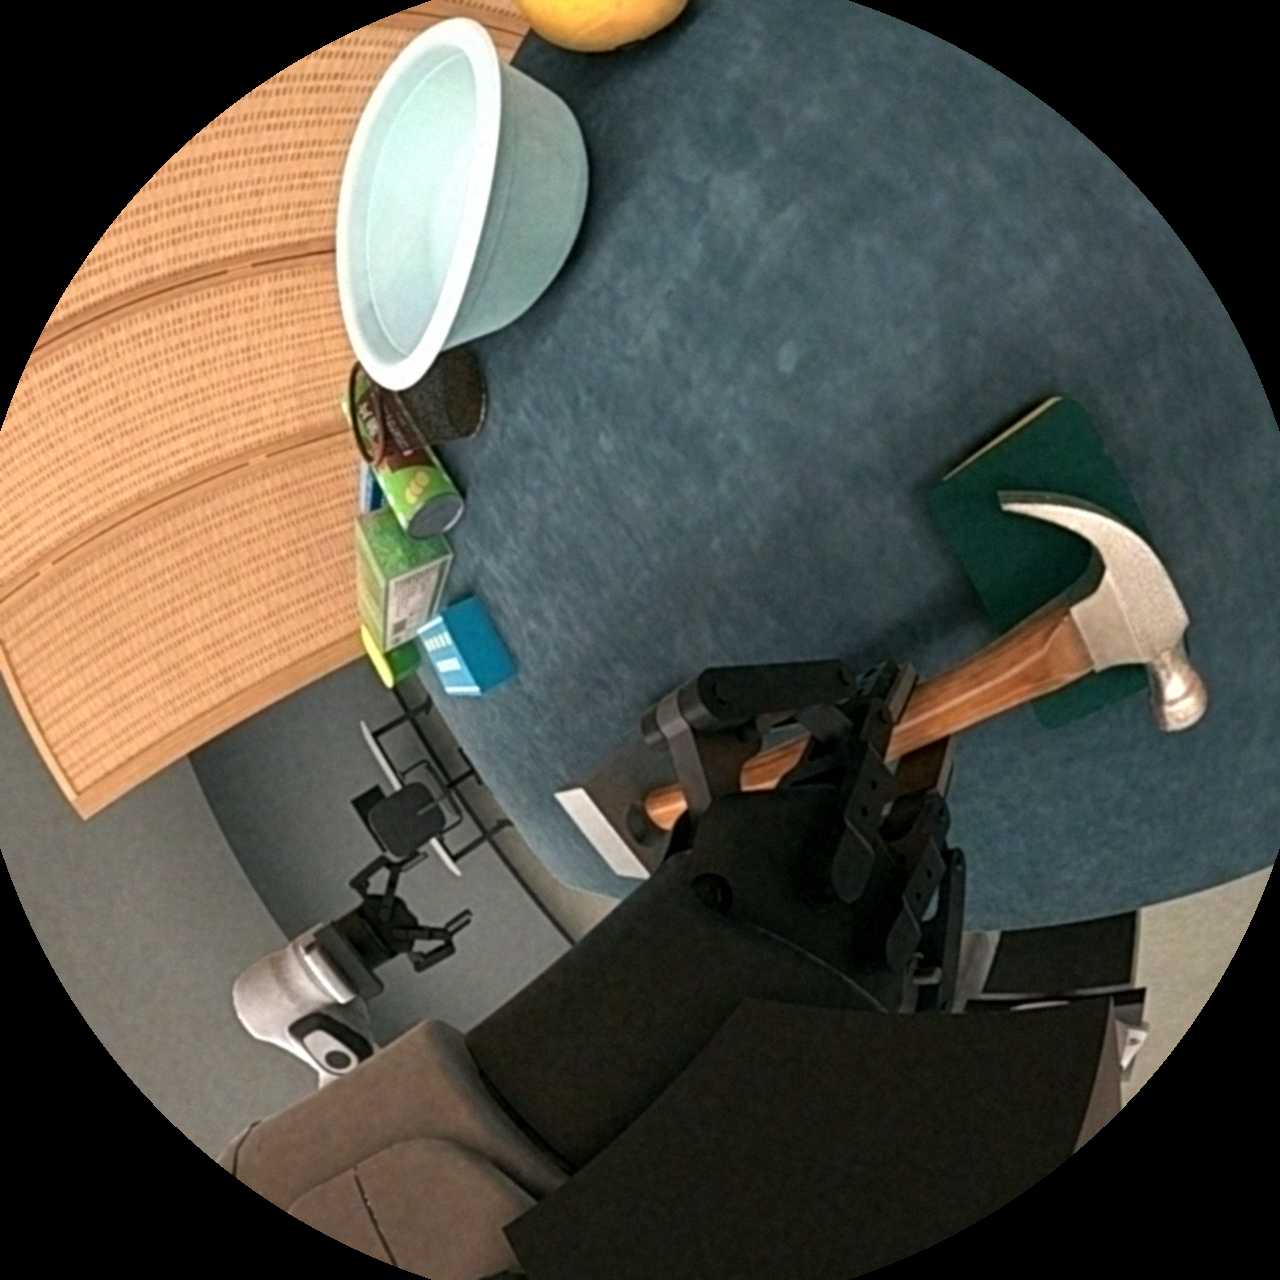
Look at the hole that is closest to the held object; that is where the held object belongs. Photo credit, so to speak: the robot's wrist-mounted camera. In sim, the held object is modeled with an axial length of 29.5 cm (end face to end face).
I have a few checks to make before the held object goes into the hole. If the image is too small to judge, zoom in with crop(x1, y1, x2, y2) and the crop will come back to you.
crop(590, 720, 730, 860)
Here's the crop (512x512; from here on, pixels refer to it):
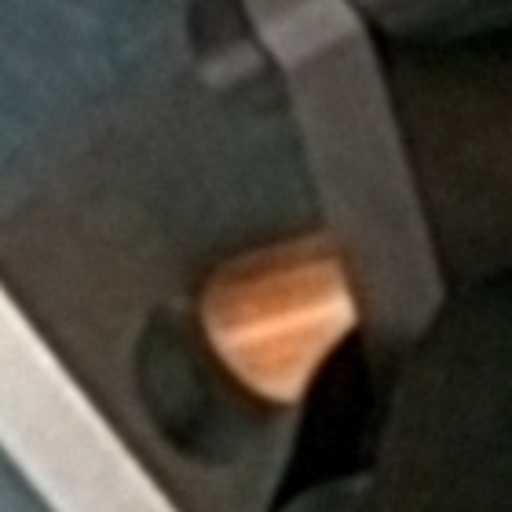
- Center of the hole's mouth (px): (201, 383)
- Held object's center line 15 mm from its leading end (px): (302, 317)
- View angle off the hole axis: 30°
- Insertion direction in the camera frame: [-0.49, 0.36, 0.79]
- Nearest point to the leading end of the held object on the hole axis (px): (211, 382)
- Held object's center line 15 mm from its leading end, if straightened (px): (304, 325)
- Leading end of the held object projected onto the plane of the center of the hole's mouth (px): (248, 332)
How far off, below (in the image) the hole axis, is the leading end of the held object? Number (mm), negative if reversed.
-8.7
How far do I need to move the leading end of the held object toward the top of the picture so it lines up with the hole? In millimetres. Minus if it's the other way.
-8.7
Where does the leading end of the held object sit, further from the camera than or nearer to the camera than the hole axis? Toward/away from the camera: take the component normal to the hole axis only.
Further
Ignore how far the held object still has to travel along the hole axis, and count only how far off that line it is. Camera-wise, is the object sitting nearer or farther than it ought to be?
farther
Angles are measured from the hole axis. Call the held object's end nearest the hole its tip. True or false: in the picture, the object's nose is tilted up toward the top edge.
False
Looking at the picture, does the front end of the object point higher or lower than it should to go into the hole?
lower
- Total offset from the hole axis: 13.9 mm
